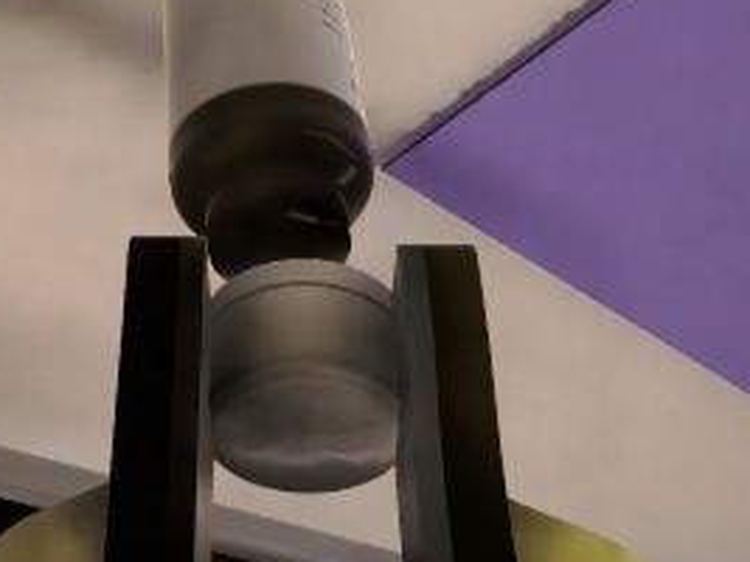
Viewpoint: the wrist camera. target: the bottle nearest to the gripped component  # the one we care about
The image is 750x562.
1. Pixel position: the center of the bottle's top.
(279, 249)
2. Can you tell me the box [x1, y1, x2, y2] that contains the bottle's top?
[207, 202, 351, 292]
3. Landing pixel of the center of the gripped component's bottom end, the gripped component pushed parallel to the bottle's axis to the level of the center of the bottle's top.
(294, 251)
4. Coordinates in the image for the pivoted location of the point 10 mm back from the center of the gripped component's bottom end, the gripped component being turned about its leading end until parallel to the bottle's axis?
(314, 410)
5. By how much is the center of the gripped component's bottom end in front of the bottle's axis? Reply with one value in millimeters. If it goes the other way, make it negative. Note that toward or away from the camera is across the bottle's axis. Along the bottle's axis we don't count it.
-0.7
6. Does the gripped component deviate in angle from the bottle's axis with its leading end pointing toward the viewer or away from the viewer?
away
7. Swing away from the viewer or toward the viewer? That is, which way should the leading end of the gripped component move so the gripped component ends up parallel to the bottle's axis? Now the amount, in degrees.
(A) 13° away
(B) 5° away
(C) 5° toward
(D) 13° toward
C
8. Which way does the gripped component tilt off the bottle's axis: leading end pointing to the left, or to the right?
right
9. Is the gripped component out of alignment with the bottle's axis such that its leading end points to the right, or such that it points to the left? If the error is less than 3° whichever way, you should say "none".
right
